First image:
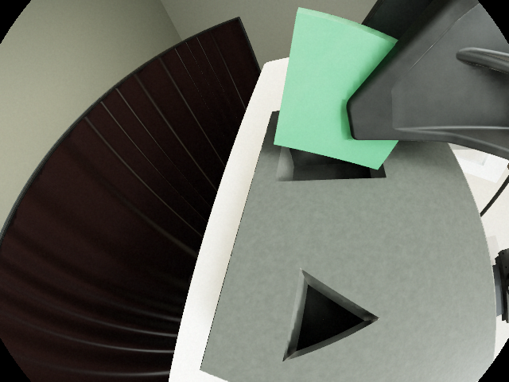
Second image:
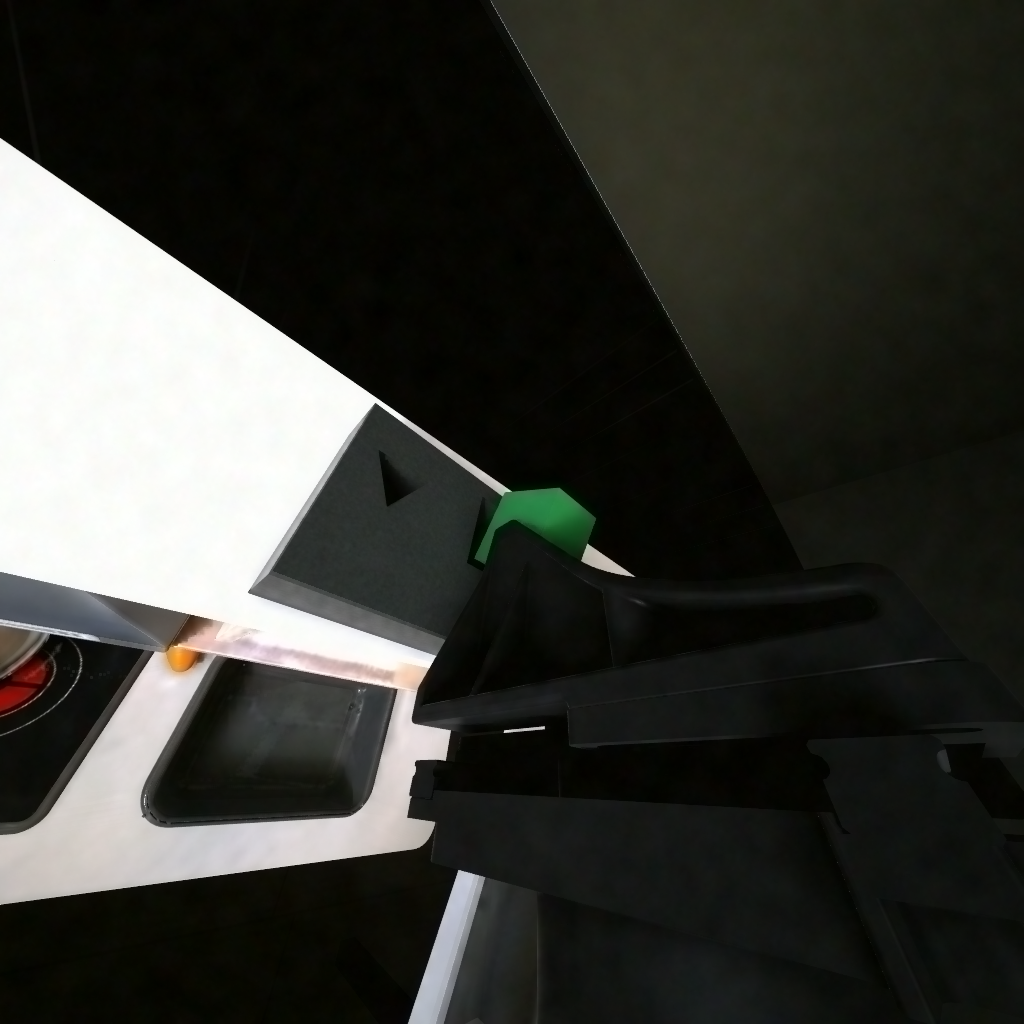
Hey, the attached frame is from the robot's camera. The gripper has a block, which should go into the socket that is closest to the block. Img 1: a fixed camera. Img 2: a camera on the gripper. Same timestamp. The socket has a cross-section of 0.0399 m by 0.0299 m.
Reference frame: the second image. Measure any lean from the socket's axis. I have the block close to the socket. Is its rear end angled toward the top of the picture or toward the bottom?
Bottom

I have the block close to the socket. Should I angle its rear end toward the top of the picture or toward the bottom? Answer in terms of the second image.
Top

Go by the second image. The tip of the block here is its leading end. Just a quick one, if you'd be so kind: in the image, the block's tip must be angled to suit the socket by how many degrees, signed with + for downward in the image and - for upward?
+16.4°

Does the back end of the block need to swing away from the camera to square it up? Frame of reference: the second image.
Yes

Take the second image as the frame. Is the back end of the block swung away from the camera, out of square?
No
